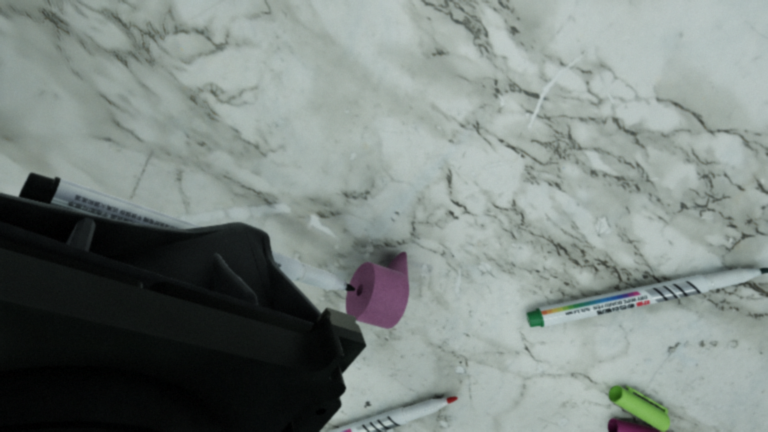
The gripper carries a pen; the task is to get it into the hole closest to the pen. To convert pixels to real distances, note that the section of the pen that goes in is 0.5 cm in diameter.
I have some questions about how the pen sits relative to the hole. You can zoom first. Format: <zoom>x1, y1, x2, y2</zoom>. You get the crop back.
<zoom>280, 240, 380, 340</zoom>
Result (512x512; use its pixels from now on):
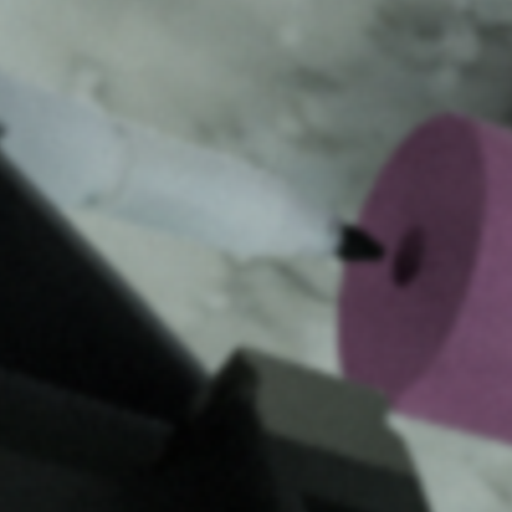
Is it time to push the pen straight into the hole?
No. Tilt the pen's rear end 14° further from the camera, pivoting on its leading end. Then push it straight in.
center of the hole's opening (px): (408,256)
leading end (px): (382,254)
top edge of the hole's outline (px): (417,225)
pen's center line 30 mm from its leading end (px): (134,175)
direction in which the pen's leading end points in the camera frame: [0.70, 0.34, 0.63]
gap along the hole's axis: 3 mm
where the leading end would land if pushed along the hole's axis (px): (406,261)
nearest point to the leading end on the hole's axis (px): (384,249)
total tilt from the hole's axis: 15°
